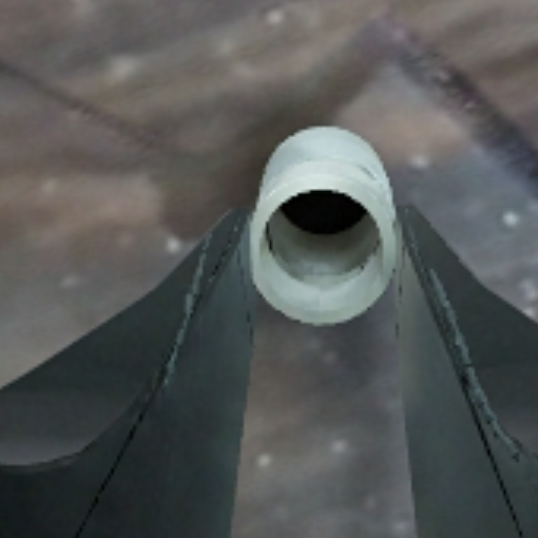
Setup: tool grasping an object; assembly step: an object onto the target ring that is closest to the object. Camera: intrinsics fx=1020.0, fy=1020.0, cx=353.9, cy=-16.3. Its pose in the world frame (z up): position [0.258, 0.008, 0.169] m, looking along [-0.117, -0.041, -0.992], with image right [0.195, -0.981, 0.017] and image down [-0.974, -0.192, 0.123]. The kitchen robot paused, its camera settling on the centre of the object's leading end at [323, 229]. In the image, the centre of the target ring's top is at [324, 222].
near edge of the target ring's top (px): [327, 154]
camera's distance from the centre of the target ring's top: 15.8 cm
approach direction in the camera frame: [-0.02, -0.12, 0.99]
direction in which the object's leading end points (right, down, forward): [0.00, -0.04, 1.00]
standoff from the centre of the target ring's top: 2.0 mm
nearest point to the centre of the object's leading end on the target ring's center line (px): [324, 227]
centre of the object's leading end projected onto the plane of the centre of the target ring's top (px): [323, 224]
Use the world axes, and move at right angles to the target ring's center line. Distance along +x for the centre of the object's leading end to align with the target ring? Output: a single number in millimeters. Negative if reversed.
+0.3
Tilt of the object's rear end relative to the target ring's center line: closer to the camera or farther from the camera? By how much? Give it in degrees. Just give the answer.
5° closer
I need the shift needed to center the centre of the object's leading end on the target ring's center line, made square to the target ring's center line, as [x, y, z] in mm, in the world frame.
[0.3, -0.1, 0.0]
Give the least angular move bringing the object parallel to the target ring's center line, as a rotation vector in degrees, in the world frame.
[2, -5, 0]
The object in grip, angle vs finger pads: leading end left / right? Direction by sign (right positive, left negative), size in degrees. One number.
0
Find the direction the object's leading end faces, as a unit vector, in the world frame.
[-0.08, -0.03, -1.00]
